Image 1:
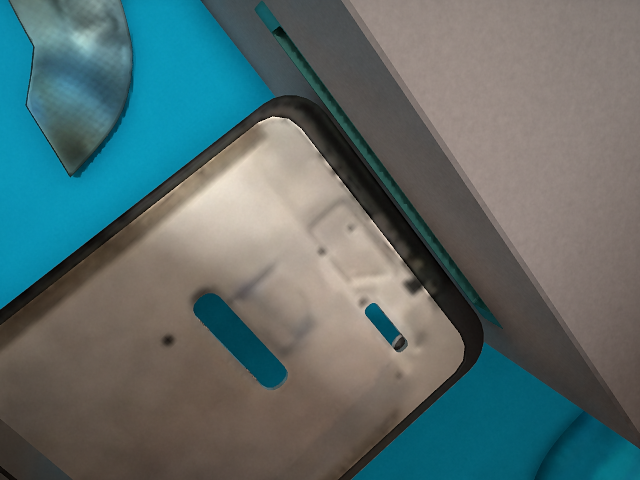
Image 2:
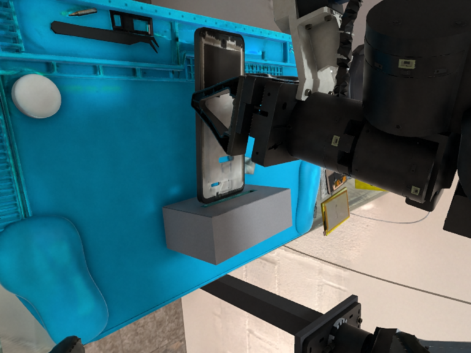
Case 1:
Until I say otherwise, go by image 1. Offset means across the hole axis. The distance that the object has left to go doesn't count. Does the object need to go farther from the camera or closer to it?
Closer to the camera, by 6.9 mm.

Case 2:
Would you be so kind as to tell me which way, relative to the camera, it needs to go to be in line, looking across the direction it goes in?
Toward the camera

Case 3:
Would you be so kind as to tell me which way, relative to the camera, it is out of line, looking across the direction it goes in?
Away from the camera

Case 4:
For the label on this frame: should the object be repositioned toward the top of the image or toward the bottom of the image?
Top

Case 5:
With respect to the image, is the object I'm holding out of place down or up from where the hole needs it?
down

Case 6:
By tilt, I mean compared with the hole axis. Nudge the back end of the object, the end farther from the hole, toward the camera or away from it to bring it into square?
Away from it

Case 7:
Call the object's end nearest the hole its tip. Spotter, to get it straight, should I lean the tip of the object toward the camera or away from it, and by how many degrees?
Toward the camera, 4°
